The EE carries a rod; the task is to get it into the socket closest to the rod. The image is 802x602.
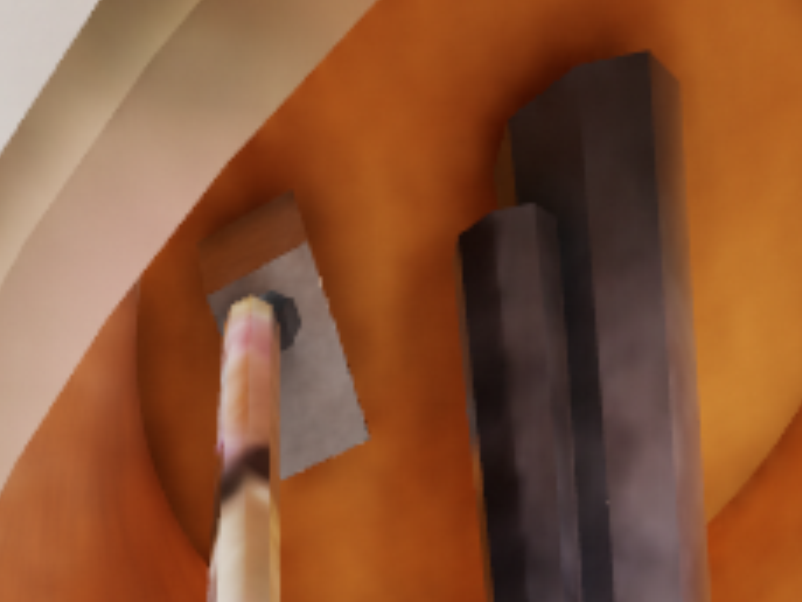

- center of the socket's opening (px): x=271, y=324
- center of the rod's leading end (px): x=251, y=326
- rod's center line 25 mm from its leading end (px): x=253, y=396
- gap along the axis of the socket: 1.3 mm
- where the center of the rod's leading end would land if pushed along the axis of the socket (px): x=250, y=323
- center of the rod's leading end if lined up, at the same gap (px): x=271, y=327
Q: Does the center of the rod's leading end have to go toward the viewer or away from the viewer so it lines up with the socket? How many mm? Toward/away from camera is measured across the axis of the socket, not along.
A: away, 1.3 mm
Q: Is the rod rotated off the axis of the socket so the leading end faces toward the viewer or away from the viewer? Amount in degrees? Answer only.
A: toward, 1°
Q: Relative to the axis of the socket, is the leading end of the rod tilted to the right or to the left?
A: right
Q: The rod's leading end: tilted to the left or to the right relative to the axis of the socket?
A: right
